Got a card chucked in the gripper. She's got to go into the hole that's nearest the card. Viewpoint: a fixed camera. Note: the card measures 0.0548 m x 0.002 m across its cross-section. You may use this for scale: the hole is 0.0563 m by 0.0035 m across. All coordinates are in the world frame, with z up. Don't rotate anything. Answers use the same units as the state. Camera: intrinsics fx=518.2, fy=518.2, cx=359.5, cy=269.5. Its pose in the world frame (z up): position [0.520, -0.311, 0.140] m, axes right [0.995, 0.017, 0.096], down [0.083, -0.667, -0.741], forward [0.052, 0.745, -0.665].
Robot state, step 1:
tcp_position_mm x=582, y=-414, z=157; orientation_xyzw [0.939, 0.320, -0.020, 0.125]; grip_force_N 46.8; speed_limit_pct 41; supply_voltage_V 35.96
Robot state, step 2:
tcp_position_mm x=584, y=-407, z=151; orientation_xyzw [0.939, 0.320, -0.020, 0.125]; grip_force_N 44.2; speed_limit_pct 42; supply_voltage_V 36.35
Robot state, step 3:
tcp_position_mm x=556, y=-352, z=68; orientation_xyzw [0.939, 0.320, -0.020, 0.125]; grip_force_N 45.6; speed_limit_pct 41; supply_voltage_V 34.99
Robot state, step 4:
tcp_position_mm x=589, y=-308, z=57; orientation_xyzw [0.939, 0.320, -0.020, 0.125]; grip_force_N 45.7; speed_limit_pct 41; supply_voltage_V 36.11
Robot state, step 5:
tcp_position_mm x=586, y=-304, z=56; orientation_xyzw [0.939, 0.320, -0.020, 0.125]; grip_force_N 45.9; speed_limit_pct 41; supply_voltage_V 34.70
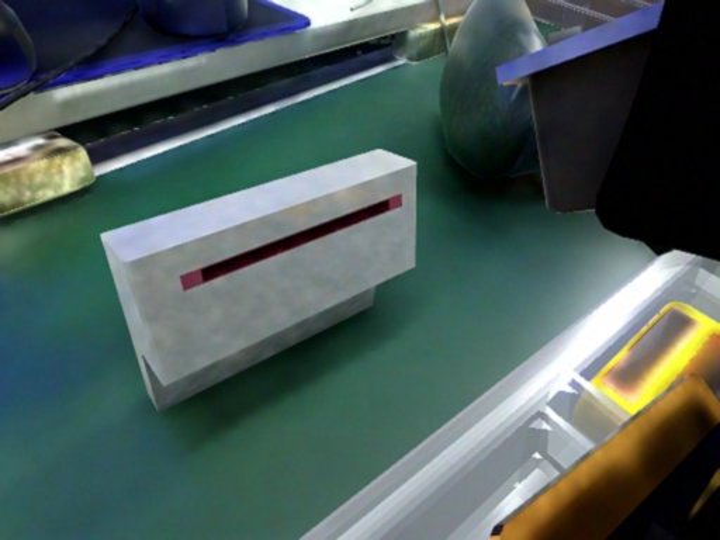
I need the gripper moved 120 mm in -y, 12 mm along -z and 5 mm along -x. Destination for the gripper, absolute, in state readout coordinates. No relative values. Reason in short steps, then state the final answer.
Now at x=586, y=-304, z=56
Move by x=-5, y=-120, z=-12
x: 586 - 5 = 581
y: -304 - 120 = -424
z: 56 - 12 = 44
Answer: x=581, y=-424, z=44
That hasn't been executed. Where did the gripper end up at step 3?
x=556, y=-352, z=68
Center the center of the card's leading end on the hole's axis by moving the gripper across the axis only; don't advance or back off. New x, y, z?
x=586, y=-304, z=57
